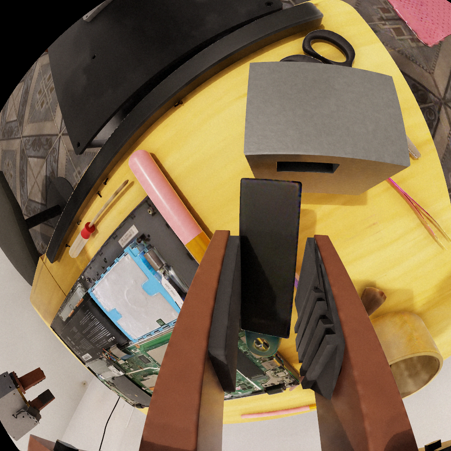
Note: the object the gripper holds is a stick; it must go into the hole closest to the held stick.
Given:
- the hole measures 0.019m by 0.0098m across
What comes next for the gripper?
Tilt the stick's tail end 4° right and 14° toward the camera, pivoting on its leading end. Roll it 4° clockwise, as seen from its tail end. Shift the stick 10.6 mm right and 0.9 mm away from the camera. Then slide it straight in.
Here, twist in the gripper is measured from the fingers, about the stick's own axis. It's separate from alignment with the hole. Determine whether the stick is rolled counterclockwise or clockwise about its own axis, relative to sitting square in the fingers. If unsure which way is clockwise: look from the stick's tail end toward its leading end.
counterclockwise
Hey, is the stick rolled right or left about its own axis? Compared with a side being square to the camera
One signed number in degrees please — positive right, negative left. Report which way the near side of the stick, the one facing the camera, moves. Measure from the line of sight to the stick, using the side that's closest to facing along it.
-7
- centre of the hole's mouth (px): (306, 167)
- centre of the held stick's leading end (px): (272, 179)
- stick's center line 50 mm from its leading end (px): (264, 319)
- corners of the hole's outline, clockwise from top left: (276, 161), (340, 164), (333, 173), (276, 171)
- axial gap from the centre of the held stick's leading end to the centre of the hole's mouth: 4.3 mm
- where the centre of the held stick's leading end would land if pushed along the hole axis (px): (272, 166)
